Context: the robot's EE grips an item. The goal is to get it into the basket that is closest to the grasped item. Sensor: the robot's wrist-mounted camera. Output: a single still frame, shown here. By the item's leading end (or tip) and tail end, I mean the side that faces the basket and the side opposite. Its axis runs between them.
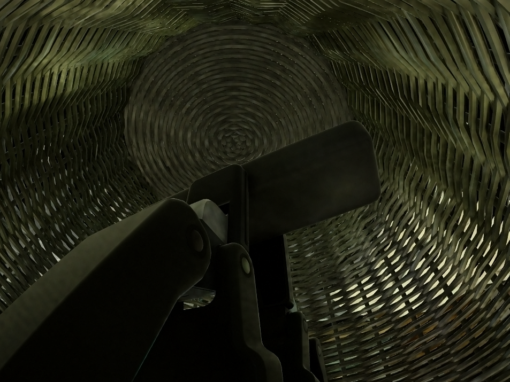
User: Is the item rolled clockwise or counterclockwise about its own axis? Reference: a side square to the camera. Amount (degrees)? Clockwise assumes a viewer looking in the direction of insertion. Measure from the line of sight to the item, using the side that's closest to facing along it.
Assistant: counterclockwise, 23°
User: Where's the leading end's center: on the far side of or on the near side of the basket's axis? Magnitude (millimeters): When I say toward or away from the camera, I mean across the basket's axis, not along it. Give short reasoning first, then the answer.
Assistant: Leading end at (252, 191), basket at (222, 214)
Gap along the axis ≈ 9.5 mm
Pushed straight in, it lands at (252, 179)
Its miss has a component of 36.5 px to the near side
Scale that way ≈ 1.61 px/mm
Offset = 36.5 / 1.61 = 22.7 mm
So: near side, 22.7 mm
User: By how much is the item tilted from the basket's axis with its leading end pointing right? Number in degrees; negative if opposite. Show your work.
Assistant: Leading end at (252, 191)
10 mm back along its center line: (254, 208)
If it were straight, that would be at (253, 206)
The difference has a component of 1.2 px right
At about 2.47 px/mm, that's 1.2 / 2.47 = 0.5 mm
Its tail end leans asin(0.5 / 10) = 3° that way, so its leading end points left
So: -3
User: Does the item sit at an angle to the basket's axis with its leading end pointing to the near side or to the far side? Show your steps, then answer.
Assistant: If it were straight, the item would be seen about 37° from end-on
It's seen about 44° from end-on
Its tail end leans 44 - 37 = 7° to the far side, so its leading end points to the near side
So: near side
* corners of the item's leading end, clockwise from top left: (141, 207), (355, 115), (369, 176), (182, 243)
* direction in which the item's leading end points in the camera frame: [-0.01, -0.73, 0.69]
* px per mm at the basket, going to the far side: 1.4
